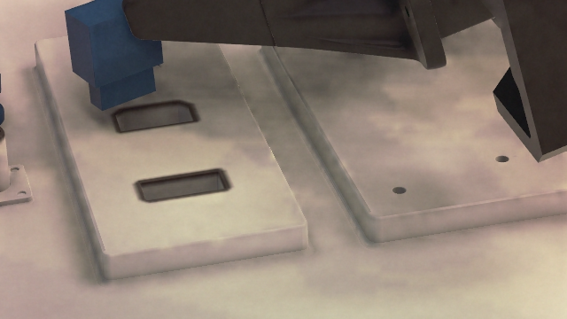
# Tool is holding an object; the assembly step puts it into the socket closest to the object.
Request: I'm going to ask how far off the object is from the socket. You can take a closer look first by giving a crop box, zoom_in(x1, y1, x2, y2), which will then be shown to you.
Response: zoom_in(10, 0, 240, 230)
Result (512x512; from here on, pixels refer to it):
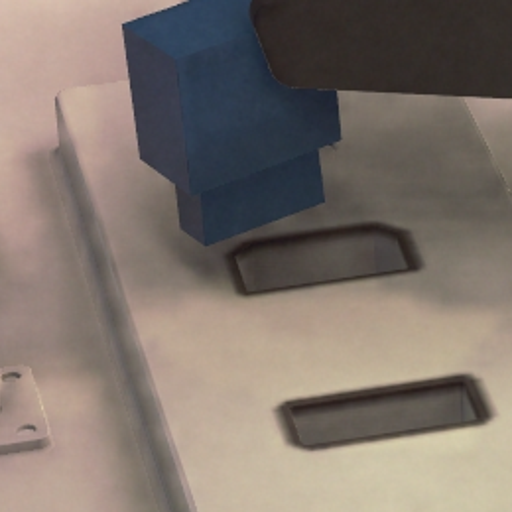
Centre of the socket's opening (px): (320, 256)
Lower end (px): (248, 212)
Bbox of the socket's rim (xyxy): [237, 226, 409, 289]
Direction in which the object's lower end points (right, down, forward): [0.05, 0.86, 0.51]
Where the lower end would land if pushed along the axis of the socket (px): (252, 266)
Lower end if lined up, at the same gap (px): (317, 203)
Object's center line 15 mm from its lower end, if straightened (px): (240, 99)

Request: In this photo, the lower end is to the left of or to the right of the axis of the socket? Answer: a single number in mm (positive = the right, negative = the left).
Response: -8

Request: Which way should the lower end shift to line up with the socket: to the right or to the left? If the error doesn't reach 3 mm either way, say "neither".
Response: Right

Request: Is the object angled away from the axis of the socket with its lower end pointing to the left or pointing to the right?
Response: Right

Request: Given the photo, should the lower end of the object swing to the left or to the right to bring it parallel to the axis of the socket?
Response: Left

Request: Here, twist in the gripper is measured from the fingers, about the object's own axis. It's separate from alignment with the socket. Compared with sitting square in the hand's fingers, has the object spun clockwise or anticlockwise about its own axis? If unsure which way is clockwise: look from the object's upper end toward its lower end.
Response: Anticlockwise

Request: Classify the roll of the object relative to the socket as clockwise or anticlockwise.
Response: Anticlockwise

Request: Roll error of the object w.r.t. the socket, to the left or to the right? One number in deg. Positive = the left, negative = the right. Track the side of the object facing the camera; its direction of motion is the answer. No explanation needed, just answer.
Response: -22

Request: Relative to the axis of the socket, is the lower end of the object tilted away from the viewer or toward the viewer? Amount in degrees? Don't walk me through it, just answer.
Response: 0°

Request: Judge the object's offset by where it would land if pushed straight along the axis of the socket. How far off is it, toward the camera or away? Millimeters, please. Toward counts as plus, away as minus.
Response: +1 mm

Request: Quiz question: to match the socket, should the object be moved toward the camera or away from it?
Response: Away from it

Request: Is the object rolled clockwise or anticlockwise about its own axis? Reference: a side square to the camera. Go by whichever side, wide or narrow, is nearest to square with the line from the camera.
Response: Anticlockwise
